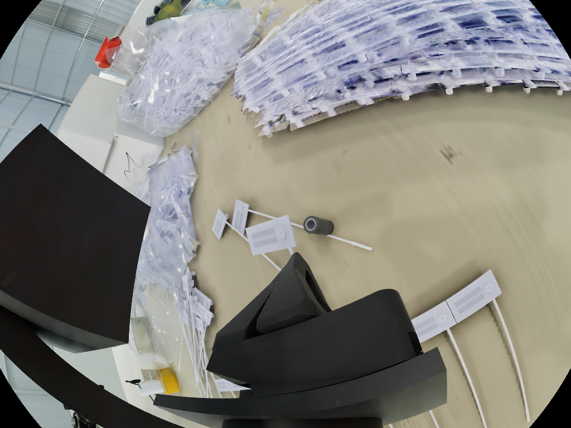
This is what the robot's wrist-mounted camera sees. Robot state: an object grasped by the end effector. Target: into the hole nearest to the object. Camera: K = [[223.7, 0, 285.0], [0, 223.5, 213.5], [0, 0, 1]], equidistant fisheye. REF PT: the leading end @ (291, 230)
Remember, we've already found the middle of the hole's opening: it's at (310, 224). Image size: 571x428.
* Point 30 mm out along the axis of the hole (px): (287, 220)
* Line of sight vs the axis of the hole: 31.9°
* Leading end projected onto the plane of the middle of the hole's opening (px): (313, 233)
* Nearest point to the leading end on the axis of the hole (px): (288, 220)
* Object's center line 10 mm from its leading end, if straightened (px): (281, 229)
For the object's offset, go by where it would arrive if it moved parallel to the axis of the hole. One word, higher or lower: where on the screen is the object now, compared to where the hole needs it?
lower
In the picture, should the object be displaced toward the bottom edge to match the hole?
No
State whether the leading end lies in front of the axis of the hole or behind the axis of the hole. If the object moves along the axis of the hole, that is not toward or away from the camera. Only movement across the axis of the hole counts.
In front
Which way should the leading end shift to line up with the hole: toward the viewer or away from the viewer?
Away
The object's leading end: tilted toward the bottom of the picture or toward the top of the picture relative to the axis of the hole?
Up
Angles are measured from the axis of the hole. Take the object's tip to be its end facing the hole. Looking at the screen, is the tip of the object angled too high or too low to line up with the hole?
Too high
